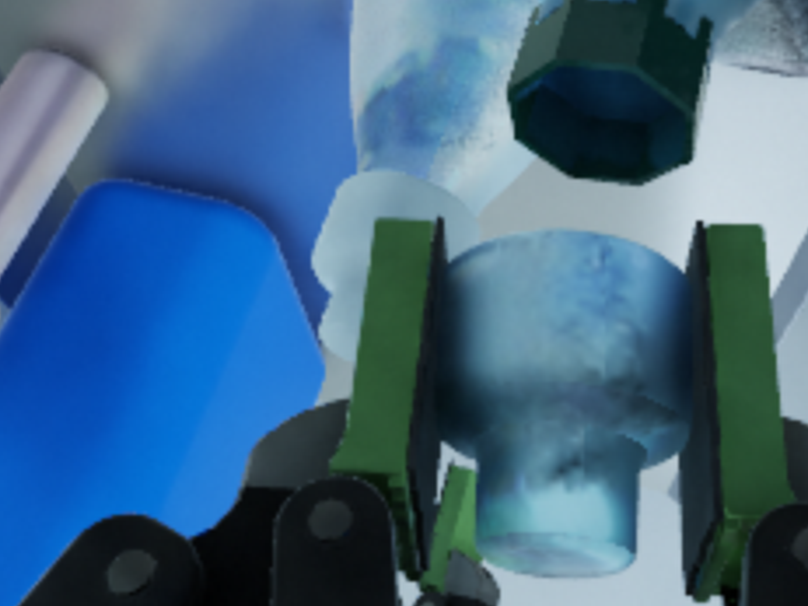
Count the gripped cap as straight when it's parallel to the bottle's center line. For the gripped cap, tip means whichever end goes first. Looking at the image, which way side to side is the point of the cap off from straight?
Left

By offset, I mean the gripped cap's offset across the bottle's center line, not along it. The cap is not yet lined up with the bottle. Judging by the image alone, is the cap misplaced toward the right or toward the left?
Toward the right

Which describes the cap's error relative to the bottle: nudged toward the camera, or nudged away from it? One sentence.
It's nudged away from the camera.
